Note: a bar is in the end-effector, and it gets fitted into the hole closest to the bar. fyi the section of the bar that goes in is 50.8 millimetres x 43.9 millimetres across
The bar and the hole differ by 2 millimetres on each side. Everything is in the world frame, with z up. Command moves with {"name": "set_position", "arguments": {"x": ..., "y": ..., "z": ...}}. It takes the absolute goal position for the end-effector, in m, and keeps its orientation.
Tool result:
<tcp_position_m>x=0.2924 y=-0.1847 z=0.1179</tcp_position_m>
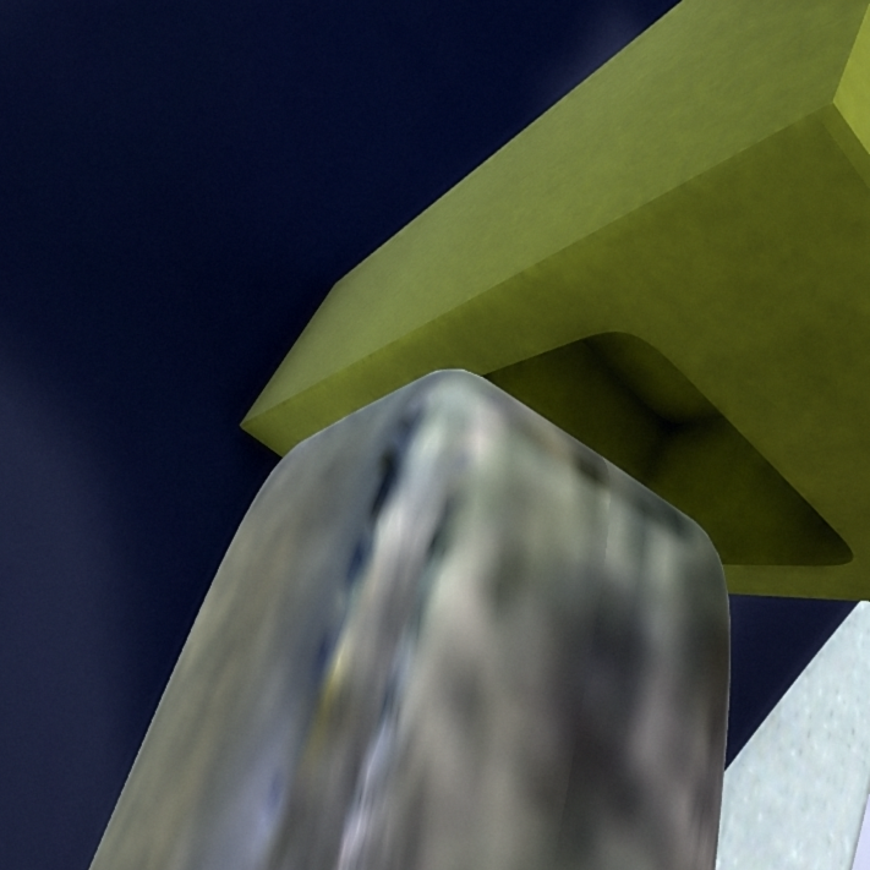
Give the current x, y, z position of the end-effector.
x=0.2924 y=-0.1847 z=0.1179
